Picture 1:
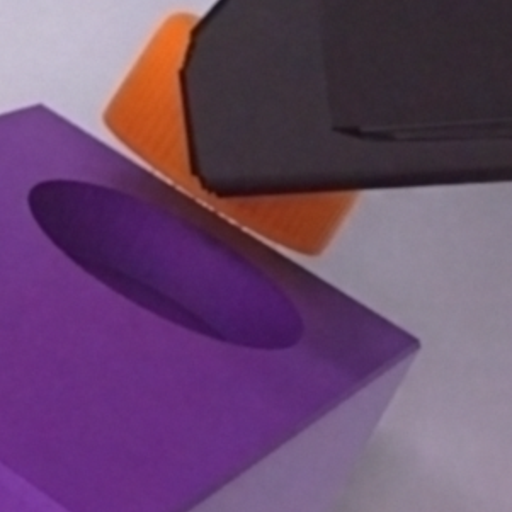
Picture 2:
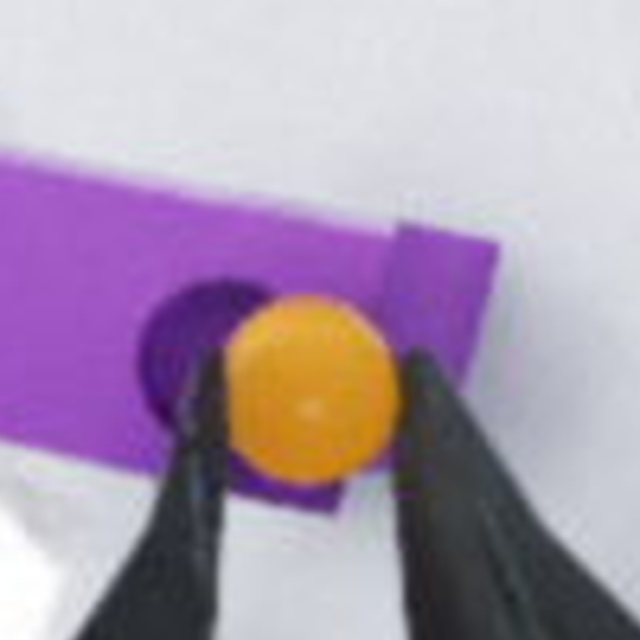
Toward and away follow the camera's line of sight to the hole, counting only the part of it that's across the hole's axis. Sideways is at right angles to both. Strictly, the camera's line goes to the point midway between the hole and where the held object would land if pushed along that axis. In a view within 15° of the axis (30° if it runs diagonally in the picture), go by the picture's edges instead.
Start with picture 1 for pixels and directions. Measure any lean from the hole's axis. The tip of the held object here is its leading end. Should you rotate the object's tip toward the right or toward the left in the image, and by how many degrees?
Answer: Toward the right, 5°
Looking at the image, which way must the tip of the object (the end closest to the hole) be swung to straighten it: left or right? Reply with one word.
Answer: right
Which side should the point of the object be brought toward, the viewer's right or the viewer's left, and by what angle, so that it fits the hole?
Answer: The viewer's right, 5°
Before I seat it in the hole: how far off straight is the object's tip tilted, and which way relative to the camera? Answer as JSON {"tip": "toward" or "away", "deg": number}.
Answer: {"tip": "toward", "deg": 8}
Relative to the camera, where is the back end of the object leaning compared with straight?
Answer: Away from the camera
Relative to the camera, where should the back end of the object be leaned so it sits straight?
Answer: Toward the camera
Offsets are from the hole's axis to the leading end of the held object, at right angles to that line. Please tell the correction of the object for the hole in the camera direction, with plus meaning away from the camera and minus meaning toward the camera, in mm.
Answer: -10.6 mm
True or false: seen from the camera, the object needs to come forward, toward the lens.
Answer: True
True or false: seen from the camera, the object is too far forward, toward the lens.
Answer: False
